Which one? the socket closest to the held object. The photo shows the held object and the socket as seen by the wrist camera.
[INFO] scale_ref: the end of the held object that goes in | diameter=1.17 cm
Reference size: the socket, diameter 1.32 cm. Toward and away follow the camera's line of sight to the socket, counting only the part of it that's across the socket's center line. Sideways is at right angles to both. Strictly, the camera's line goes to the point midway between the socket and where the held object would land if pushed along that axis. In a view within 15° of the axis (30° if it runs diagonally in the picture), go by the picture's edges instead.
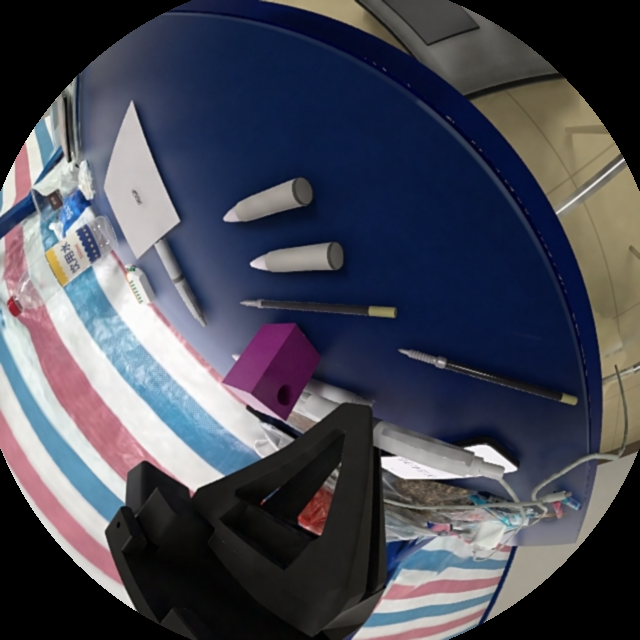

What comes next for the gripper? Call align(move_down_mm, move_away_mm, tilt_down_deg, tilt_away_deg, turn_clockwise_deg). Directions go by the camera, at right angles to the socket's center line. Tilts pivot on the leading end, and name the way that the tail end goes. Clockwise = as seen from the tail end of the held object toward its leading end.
align(-0.9, -1.9, -8, 3, 0)
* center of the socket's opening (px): [285, 395]
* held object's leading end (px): [312, 403]
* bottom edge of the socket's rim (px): [282, 405]
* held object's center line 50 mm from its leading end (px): [395, 439]
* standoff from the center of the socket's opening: 20 mm
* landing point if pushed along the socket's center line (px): [287, 397]
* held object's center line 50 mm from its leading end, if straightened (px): [402, 422]
